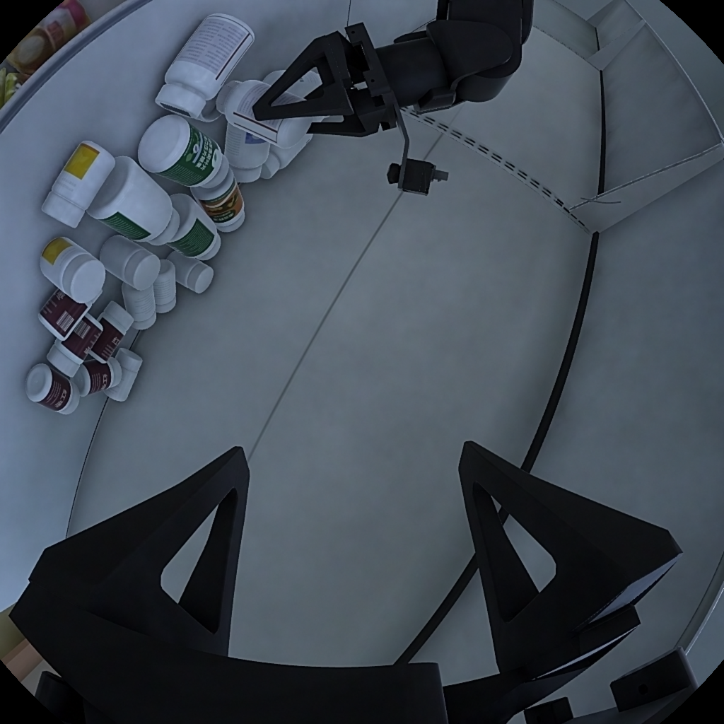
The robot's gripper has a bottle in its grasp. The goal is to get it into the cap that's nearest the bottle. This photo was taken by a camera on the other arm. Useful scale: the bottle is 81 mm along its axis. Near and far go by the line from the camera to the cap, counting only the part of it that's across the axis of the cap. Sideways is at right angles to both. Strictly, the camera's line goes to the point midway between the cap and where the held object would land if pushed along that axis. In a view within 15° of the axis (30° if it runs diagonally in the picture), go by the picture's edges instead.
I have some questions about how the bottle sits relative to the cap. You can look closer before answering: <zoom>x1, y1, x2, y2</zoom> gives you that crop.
<zoom>170, 40, 330, 200</zoom>
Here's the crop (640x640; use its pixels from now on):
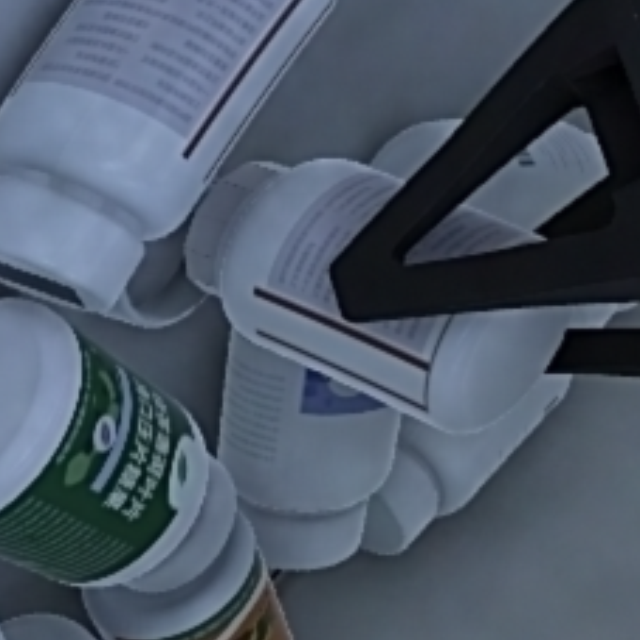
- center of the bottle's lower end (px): [237, 226]
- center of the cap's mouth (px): [180, 250]
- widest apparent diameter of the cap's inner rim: 150 px
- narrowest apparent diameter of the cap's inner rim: 93 px
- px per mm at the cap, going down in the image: 4.2
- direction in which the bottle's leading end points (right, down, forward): [-0.83, -0.54, -0.13]
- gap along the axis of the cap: 9 mm
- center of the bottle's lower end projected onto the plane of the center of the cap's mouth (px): [208, 219]
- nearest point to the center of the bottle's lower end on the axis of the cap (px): [209, 257]

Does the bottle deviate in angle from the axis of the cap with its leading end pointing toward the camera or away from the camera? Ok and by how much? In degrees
toward, 1°

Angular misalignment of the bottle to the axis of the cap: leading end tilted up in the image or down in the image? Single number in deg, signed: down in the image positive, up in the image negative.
-6

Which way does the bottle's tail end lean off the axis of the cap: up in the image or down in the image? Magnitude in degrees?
down, 6°
